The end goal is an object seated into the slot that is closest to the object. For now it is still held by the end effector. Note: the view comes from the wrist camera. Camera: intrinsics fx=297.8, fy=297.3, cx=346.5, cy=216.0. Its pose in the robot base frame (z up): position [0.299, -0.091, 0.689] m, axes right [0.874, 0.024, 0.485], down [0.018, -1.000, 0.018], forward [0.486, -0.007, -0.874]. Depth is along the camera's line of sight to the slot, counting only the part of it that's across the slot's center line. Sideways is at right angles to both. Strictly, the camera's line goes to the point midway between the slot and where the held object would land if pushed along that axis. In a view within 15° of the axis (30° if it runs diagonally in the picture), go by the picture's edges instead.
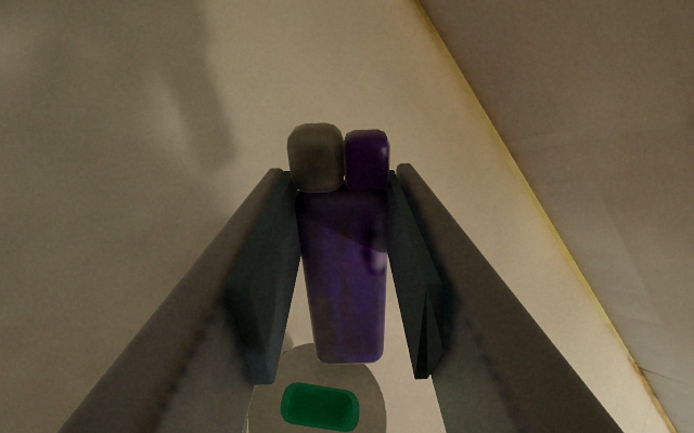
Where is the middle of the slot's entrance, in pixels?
[320, 406]
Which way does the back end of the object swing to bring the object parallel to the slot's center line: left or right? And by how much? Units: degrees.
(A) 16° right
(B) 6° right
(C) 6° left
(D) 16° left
A
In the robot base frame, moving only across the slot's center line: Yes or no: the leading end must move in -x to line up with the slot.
yes
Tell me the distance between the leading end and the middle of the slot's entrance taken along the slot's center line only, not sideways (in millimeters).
23.1
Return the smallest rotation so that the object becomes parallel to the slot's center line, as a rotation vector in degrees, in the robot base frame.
[10, 8, -9]
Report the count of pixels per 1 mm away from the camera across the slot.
2.9
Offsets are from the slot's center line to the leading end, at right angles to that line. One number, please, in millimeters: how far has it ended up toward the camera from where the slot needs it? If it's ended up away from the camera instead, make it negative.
-9.4 mm
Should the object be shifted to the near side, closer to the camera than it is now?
Yes
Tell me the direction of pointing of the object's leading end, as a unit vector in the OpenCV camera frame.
[0.04, 0.86, 0.51]
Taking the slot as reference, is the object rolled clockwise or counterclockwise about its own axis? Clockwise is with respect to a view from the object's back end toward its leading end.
counterclockwise
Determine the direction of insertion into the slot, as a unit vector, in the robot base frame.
[0.09, -0.81, -0.58]
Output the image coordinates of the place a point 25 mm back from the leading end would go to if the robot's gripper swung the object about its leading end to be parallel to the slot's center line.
[368, 310]
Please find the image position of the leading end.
[349, 354]
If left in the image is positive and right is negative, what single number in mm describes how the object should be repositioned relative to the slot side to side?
+2.5 mm
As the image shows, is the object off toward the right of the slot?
Yes
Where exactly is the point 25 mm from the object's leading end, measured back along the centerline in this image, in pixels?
[347, 304]
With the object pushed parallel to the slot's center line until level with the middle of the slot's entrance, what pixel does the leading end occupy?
[336, 385]
